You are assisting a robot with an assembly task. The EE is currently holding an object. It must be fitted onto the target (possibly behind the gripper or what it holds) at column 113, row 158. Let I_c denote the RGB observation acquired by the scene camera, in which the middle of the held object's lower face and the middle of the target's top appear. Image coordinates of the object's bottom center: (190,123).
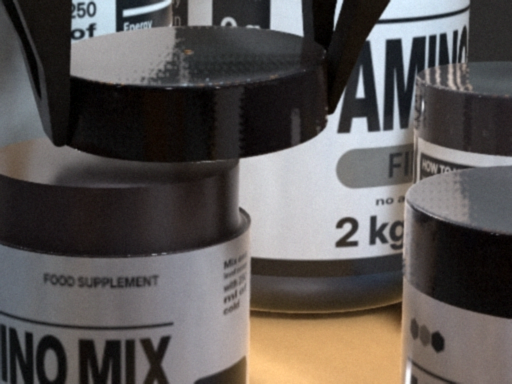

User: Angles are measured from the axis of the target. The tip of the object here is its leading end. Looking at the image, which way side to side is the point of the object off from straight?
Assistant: Right
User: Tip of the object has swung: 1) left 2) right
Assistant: 2
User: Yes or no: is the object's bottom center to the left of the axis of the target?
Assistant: no
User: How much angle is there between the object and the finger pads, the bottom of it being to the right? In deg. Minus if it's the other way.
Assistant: 0
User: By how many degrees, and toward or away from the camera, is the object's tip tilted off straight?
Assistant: 4 degrees, away from the camera.
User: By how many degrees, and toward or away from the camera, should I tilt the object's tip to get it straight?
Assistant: 4 degrees, toward the camera.
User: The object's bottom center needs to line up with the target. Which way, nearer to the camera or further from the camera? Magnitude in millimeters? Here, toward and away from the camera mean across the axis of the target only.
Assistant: nearer, 10.1 mm
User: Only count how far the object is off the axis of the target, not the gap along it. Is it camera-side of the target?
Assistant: No.
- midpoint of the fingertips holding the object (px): (192,124)
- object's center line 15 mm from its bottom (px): (188,80)
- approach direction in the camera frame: [-0.01, 0.97, 0.24]
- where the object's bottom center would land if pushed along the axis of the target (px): (189,151)
